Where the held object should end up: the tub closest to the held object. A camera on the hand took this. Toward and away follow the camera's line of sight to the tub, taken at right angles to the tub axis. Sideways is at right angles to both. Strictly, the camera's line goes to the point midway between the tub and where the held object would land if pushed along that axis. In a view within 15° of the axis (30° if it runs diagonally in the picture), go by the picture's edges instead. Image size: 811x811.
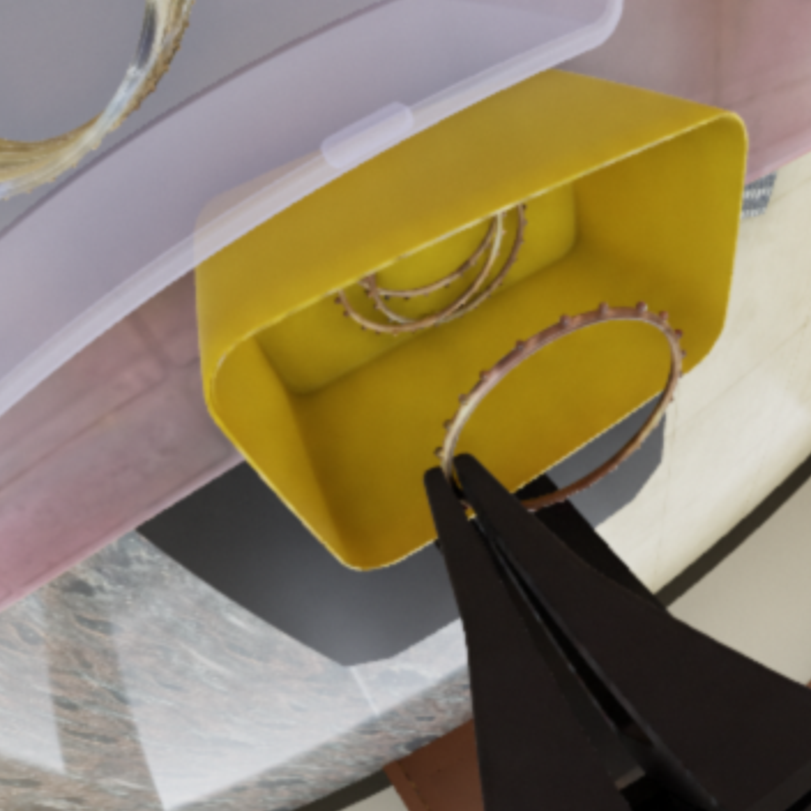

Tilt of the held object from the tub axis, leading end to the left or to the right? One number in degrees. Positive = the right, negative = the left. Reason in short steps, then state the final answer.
Leading end at (567, 418)
10 mm back along its center line: (593, 453)
If it were straight, that would be at (598, 450)
The difference has a component of 5.3 px to the left
At about 5.22 px/mm, that's 5.3 / 5.22 = 1.0 mm
Its tail end leans asin(1.0 / 10) = 6° that way, so its leading end points to the right
So: +6
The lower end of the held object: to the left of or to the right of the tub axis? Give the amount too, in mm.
Left, 6.0 mm
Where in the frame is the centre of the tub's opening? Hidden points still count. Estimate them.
(546, 357)
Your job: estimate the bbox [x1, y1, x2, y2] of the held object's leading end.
[433, 299, 681, 510]
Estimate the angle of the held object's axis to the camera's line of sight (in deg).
58 degrees
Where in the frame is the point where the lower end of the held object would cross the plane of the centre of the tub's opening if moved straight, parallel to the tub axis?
(525, 374)
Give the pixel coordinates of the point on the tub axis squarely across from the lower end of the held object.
(589, 398)
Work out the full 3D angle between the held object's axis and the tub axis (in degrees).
6 degrees
